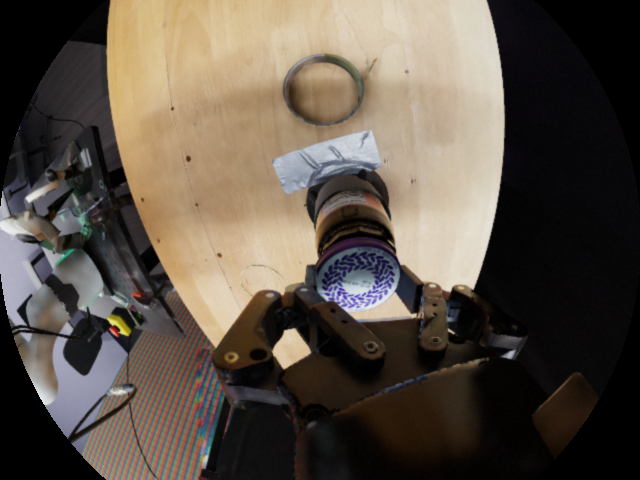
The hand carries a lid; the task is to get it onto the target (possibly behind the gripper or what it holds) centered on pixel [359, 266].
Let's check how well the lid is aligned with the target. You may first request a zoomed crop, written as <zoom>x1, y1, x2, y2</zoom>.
<zoom>290, 190, 420, 320</zoom>
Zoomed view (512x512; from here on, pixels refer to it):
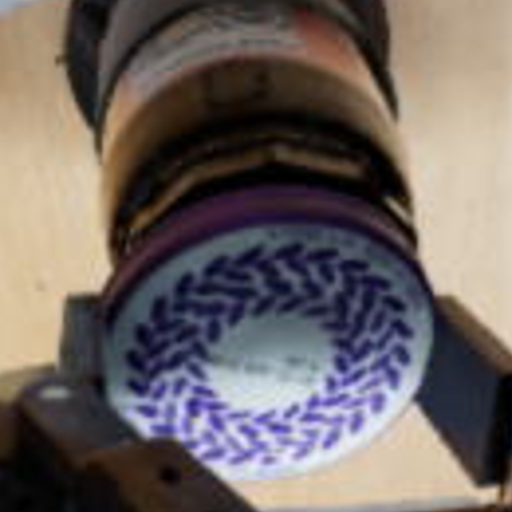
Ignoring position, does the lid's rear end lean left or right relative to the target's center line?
Right
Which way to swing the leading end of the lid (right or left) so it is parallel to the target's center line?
Right
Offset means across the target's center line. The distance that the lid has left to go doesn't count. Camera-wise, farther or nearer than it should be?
Farther
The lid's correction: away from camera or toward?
Toward the camera.
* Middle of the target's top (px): (272, 300)
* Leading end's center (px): (264, 336)
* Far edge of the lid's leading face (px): (279, 451)
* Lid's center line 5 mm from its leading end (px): (268, 352)
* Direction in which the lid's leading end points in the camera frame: [-0.02, -0.49, 0.87]
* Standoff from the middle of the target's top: 0.003 m
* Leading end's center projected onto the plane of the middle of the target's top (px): (262, 325)
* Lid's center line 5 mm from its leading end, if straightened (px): (266, 352)
